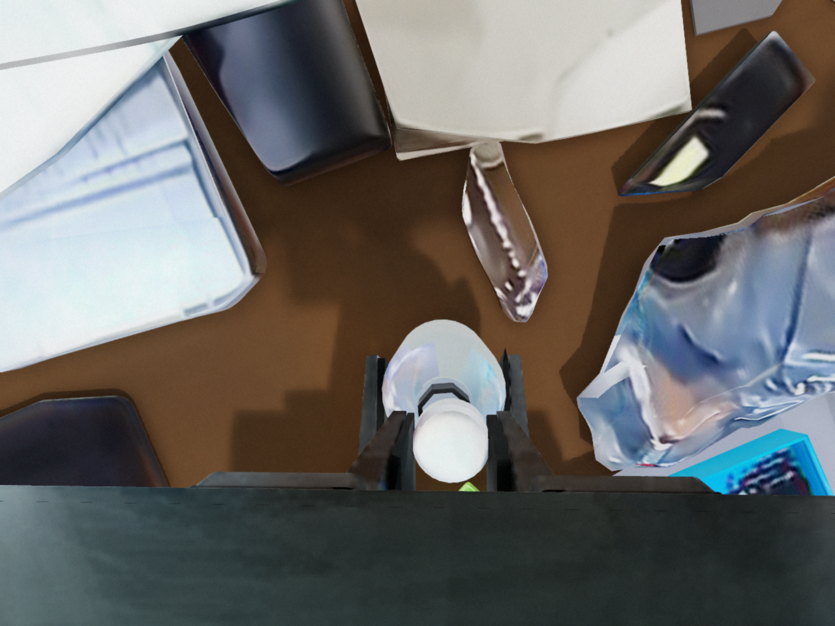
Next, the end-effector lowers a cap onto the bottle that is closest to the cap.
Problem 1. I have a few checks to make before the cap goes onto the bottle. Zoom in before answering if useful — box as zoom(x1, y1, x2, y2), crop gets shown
zoom(360, 340, 520, 500)
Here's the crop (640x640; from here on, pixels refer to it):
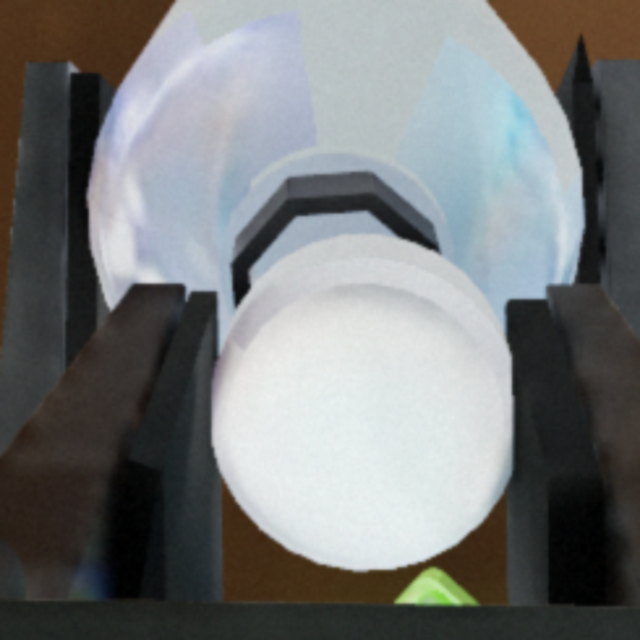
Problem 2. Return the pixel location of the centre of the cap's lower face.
[365, 379]
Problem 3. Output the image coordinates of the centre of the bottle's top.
[338, 298]
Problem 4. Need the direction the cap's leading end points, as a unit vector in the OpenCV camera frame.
[0.07, 0.01, 1.00]
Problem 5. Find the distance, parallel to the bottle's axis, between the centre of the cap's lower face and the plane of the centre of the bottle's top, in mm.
Can't tell exactly from nearly end-on: about 0 to 11 mm. A side view would help.
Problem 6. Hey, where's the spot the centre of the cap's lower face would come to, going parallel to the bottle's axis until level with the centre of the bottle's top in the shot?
[364, 370]
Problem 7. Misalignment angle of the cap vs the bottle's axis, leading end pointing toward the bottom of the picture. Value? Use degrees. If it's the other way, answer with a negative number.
3
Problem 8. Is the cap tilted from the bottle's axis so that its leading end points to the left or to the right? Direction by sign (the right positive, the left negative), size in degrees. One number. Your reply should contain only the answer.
1
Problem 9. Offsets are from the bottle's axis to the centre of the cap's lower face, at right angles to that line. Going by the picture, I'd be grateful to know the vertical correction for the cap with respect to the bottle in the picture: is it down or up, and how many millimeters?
Up, 5.6 mm
